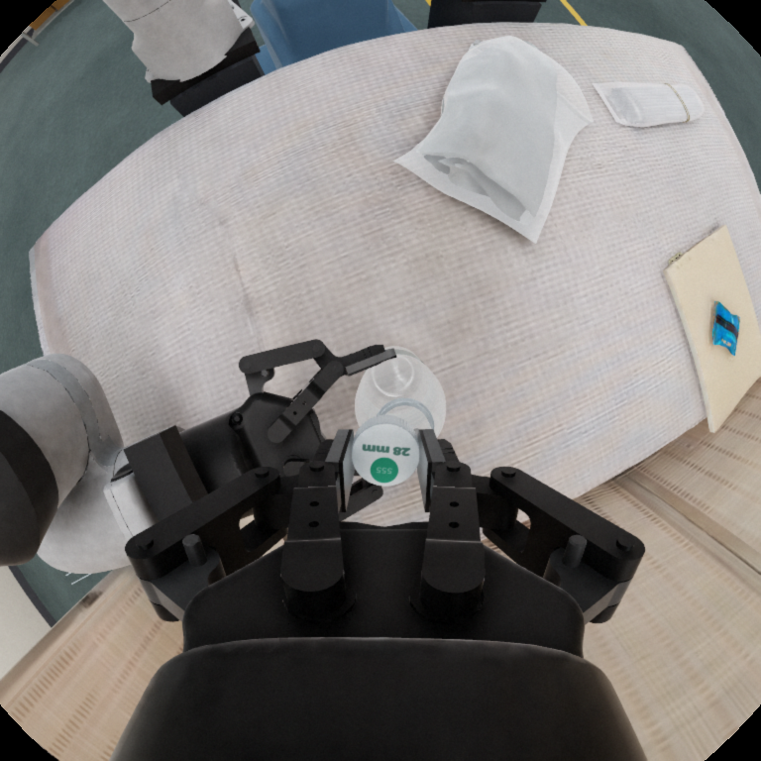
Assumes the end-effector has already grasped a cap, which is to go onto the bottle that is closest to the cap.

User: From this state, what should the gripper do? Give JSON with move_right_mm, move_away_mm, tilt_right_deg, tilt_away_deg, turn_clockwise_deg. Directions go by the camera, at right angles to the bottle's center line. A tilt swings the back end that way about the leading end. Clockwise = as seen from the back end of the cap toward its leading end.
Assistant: {"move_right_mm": 10.0, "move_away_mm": -1.9, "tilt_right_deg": 0, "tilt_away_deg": 0, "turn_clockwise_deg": 0}
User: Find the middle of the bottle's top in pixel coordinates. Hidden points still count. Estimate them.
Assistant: (406, 437)
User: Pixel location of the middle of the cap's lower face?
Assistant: (385, 445)
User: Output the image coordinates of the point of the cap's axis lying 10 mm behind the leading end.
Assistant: (385, 453)
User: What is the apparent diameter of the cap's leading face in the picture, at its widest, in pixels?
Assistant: 65 px
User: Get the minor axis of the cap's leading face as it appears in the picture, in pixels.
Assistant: 61 px
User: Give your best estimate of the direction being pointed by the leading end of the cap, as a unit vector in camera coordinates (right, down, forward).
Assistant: [0.01, -0.14, 0.99]
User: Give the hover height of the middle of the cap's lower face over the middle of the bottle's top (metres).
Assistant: 0.0042 m
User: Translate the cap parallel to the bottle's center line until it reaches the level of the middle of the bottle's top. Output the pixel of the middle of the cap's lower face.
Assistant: (385, 443)
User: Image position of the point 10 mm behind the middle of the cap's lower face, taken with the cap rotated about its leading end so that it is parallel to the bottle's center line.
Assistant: (385, 453)
